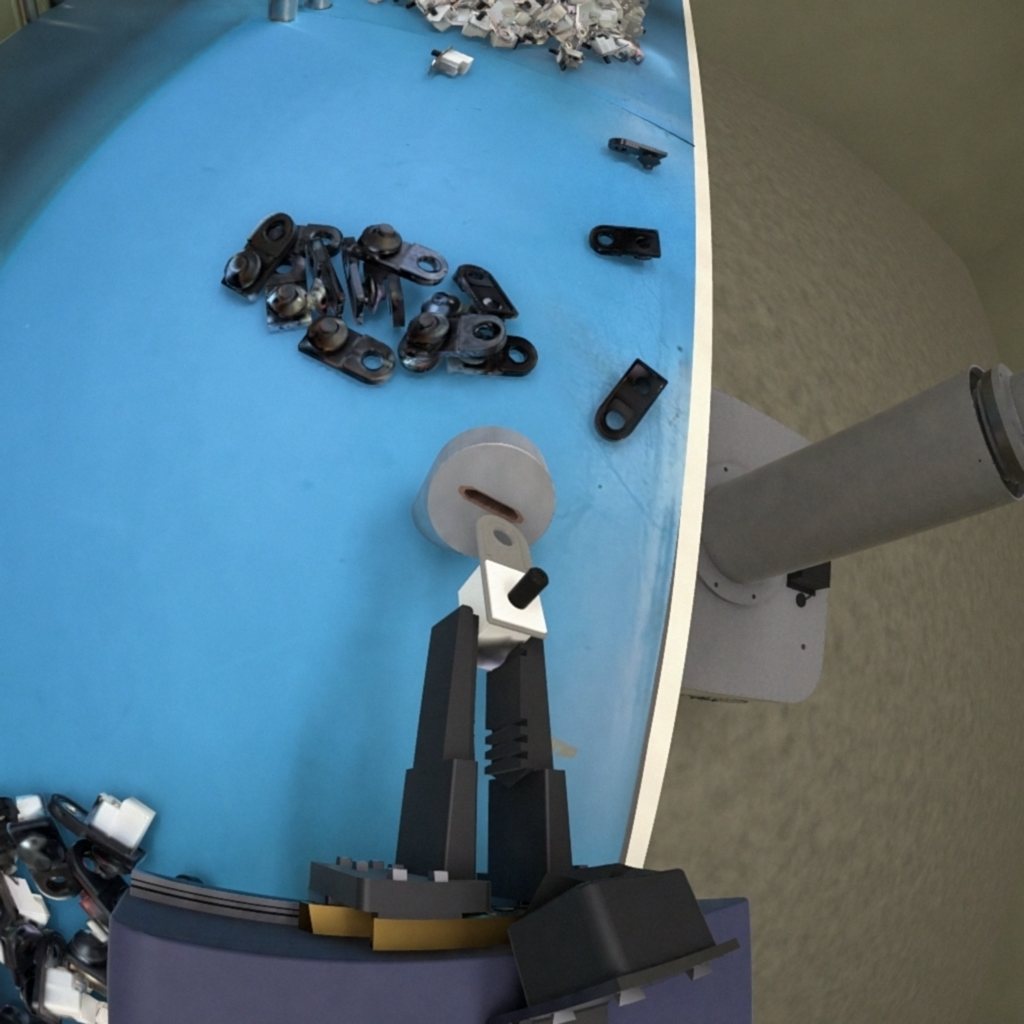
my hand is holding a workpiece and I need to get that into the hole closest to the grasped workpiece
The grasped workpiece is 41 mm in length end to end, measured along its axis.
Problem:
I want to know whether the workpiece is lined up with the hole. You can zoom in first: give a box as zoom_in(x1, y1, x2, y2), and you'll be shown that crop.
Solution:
zoom_in(420, 460, 630, 670)
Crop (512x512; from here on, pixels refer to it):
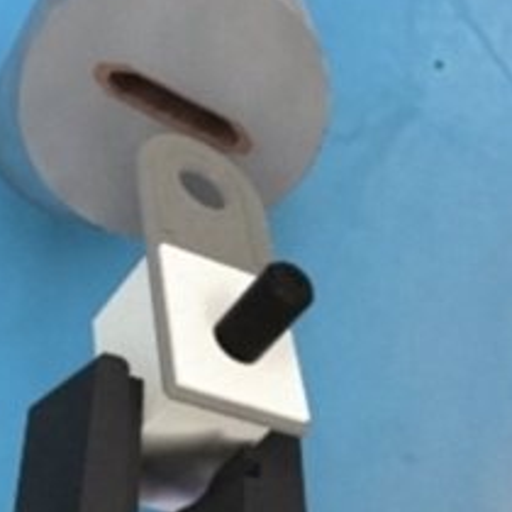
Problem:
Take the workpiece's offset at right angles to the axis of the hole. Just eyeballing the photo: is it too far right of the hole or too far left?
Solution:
It's too far right.
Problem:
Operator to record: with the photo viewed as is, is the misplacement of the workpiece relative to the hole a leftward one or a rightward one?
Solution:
Rightward
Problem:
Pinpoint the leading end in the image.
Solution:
(193, 142)
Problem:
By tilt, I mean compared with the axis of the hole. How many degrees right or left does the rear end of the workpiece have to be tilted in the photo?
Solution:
2° left.
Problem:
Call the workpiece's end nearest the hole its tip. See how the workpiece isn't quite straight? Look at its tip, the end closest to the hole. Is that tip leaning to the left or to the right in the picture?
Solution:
Left
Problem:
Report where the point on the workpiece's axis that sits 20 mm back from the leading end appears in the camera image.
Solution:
(213, 263)
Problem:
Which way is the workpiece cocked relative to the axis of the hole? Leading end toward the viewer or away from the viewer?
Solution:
Toward
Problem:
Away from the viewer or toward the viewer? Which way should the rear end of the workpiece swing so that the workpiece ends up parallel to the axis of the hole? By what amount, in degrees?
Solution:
14° toward
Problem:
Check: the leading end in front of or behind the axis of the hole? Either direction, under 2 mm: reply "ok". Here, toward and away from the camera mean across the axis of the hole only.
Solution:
ok
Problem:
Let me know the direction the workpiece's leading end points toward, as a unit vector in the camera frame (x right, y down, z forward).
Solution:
[-0.13, -0.64, 0.76]
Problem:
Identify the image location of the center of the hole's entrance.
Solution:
(174, 109)
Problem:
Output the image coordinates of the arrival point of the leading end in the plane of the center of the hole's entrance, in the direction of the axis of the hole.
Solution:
(189, 107)
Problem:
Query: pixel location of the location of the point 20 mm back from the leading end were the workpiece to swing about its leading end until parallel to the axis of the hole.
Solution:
(203, 229)
